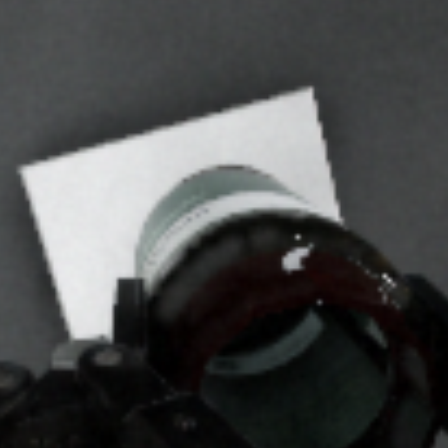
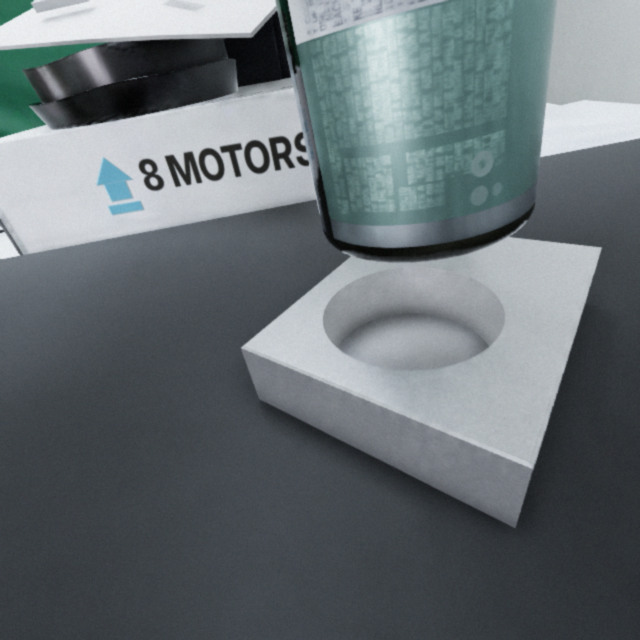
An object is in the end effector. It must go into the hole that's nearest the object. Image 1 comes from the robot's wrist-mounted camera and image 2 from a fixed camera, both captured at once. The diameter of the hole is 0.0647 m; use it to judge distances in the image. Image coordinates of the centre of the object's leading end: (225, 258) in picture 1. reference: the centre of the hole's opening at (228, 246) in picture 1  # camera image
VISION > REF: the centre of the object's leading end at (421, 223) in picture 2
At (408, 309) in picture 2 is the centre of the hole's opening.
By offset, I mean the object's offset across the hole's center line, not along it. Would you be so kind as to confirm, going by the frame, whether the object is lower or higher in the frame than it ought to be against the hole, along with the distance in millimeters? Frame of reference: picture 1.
Higher, 1.6 mm
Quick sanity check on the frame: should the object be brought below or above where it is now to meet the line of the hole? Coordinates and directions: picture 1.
Below
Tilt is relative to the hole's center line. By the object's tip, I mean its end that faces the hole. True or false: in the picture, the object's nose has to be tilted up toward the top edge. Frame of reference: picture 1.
False
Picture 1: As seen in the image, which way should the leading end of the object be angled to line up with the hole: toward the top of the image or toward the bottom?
bottom
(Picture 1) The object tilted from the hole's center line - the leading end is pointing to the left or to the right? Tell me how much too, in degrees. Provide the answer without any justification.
1° left
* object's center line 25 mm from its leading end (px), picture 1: (236, 279)
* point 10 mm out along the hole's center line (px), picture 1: (232, 250)
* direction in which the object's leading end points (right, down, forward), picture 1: [-0.01, -0.23, 0.97]
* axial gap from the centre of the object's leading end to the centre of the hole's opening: 32.2 mm
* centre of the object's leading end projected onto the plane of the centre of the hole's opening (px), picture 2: (421, 304)
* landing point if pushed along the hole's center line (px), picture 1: (215, 242)
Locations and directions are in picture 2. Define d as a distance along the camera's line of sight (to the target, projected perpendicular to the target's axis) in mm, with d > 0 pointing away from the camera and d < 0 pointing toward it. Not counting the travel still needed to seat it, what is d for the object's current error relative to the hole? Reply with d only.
3.0
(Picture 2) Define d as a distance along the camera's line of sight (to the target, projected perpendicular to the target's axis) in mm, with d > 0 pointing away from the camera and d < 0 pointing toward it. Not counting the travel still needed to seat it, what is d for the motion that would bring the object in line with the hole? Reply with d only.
-3.0
